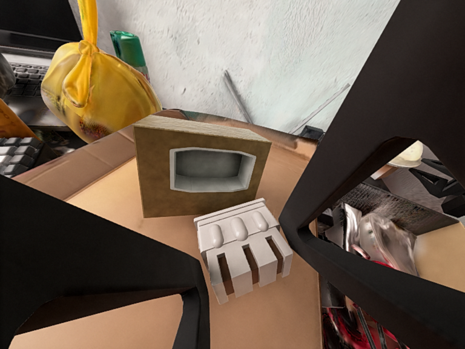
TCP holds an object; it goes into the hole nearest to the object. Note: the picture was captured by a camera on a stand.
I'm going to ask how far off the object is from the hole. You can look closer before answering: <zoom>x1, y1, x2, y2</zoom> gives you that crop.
<zoom>110, 150, 300, 340</zoom>
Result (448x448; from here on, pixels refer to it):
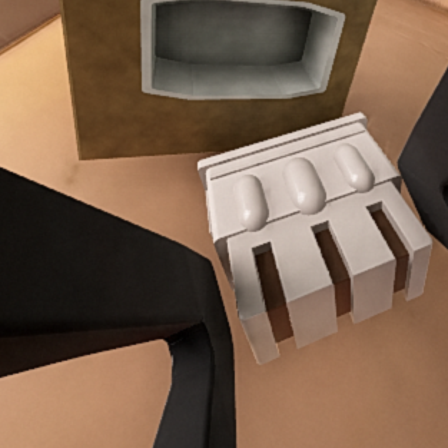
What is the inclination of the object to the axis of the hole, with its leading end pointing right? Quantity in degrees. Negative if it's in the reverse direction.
-1
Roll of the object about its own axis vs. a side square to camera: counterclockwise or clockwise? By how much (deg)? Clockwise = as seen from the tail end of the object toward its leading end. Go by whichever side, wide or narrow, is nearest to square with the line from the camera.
clockwise, 9°
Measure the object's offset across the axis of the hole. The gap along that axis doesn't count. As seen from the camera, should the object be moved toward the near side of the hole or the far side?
near
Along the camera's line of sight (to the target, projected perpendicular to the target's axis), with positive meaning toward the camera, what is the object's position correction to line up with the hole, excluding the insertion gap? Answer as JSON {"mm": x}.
{"mm": 29}
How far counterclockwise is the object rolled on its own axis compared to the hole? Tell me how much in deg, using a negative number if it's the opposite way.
17
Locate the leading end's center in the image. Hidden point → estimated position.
(288, 163)
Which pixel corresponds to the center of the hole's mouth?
(247, 52)
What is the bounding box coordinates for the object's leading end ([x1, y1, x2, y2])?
[196, 110, 362, 215]
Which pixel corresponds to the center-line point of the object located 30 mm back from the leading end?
(334, 280)
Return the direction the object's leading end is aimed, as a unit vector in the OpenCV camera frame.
[-0.29, -0.47, 0.83]
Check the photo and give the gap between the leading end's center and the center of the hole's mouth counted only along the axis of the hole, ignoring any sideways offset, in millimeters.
12 mm
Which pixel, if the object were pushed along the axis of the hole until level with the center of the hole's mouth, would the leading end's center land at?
(277, 134)
